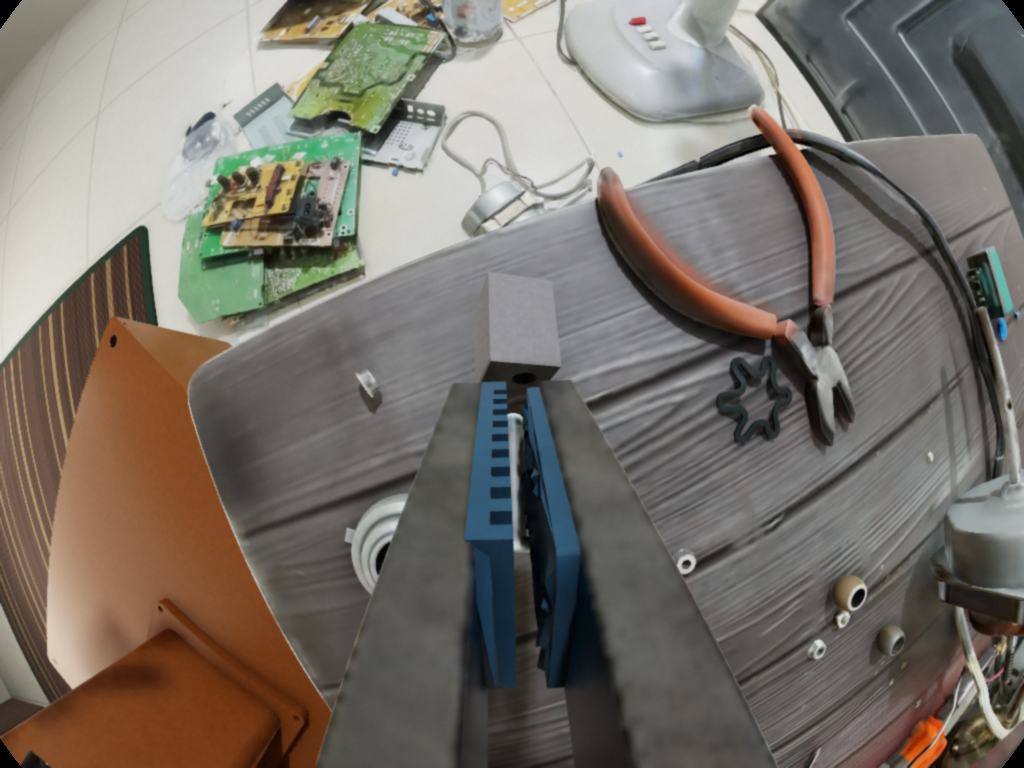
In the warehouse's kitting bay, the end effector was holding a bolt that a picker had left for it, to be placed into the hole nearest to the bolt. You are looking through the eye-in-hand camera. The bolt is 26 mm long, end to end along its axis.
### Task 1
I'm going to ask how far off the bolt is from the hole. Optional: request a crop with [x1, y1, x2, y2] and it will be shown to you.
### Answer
[380, 340, 650, 610]
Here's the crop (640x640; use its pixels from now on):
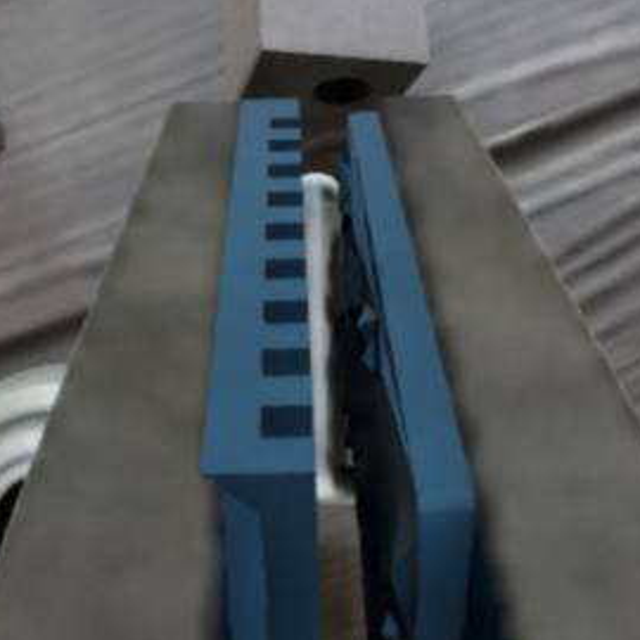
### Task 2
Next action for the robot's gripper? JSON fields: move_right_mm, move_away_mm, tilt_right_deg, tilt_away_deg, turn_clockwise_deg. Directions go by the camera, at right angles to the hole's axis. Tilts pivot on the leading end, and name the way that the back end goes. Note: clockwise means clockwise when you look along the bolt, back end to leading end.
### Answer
{"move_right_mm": 2.7, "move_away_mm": -4.6, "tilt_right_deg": 1, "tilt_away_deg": 0, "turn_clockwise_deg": 0}
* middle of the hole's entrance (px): (342, 91)
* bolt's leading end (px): (313, 180)
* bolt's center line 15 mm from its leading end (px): (319, 361)
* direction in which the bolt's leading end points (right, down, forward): [-0.03, -0.91, 0.42]
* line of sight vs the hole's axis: 65 deg
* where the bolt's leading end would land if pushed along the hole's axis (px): (310, 116)
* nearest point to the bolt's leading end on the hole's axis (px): (346, 157)
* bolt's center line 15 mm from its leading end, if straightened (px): (322, 361)
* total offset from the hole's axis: 5 mm
